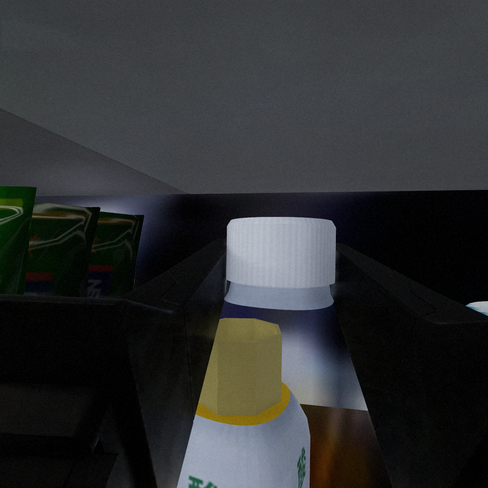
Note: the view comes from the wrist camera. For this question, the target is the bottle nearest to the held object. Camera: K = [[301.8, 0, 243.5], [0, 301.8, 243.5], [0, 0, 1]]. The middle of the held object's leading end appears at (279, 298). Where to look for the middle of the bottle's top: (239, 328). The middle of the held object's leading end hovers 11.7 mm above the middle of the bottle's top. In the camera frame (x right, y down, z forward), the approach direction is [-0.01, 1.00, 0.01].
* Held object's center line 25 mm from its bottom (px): (280, 225)
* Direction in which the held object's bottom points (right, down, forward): [-0.02, 1.00, 0.00]
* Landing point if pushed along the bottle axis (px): (278, 332)
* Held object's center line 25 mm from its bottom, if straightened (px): (280, 225)
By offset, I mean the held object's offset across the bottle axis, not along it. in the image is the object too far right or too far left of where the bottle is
too far right
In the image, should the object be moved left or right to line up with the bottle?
Left
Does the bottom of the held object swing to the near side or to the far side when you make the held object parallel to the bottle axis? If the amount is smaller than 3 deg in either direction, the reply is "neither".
neither
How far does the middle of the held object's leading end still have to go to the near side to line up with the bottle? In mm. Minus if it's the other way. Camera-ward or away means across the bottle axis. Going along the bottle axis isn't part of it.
-3
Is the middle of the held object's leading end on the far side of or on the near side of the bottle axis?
Near side
